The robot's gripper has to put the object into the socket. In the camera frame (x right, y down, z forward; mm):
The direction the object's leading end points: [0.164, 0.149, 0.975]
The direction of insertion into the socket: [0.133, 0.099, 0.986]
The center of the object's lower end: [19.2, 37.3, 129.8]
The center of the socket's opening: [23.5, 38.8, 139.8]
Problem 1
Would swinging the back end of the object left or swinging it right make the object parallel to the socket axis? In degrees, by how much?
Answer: 2° right
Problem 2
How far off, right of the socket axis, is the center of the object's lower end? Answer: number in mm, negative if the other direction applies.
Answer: -3.0
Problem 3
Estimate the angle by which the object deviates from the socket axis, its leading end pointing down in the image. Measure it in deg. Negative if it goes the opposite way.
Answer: 3
